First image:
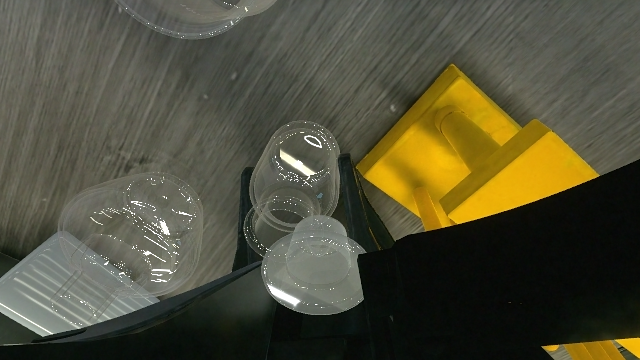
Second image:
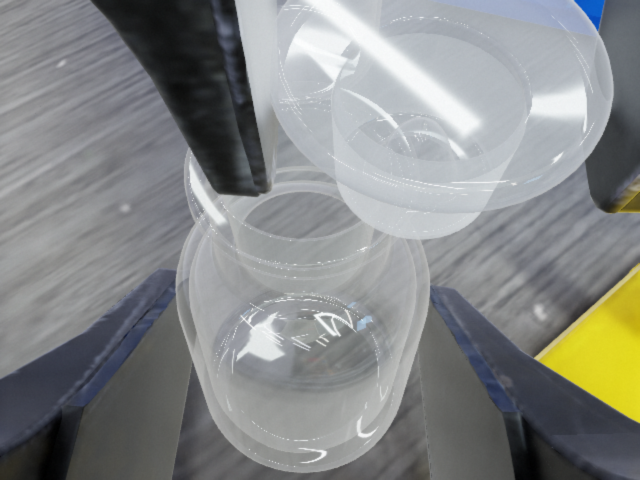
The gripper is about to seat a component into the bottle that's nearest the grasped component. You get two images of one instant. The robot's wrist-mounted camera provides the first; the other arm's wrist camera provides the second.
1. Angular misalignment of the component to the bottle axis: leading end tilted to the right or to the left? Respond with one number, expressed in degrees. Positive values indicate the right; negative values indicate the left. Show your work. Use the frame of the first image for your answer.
Leading end at [320, 236]
20 mm back along its center line: [317, 274]
If it were straight, that would be at [316, 273]
The difference has a component of 1.0 px to the right
At about 2.89 px/mm, that's 1.0 / 2.89 = 0.3 mm
Its tail end leans asin(0.3 / 20) = 1° that way, so its leading end points to the left
=> -1
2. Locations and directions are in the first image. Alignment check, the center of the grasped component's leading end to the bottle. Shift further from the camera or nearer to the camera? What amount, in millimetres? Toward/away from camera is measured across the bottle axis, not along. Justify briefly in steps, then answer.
The first image: leading end at [320, 236], bottle at [283, 234]
The second image: leading end at [413, 172], bottle at [301, 165]
Let g be the gap along the axis, d the offset away from the first image's camera, and s the offset to the right in the first image
s ≈ 14.9 mm
In the first image it looks -2.7 mm out along the axis: 0.65 g + 0.76 d - 0.07 s = -2.7
In the second image it looks -1.1 mm out along the axis: 0.61 g - 0.72 d - 0.32 s = -1.1
Solving: g = 1.7 mm, d = -3.6 mm
=> further, 3.6 mm
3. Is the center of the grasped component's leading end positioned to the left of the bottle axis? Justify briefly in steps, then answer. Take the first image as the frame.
Leading end at [320, 236], bottle at [283, 234]
Gap along the axis ≈ 1.7 mm
Pushed straight in, it lands at [320, 233]
Its miss has a component of 36.7 px to the right
Scale that way ≈ 2.46 px/mm
Offset = 36.7 / 2.46 = 14.9 mm
=> no
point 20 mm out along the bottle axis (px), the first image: [273, 270]
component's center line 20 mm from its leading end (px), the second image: [436, 67]
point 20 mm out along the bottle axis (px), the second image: [300, 59]
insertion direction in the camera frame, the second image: [-0.01, 0.53, 0.85]
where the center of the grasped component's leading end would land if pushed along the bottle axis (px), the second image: [411, 180]
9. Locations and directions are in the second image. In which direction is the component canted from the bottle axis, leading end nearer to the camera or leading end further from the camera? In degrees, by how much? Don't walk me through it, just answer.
further, 1°
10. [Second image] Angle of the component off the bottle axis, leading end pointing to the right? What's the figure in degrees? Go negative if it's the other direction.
-1
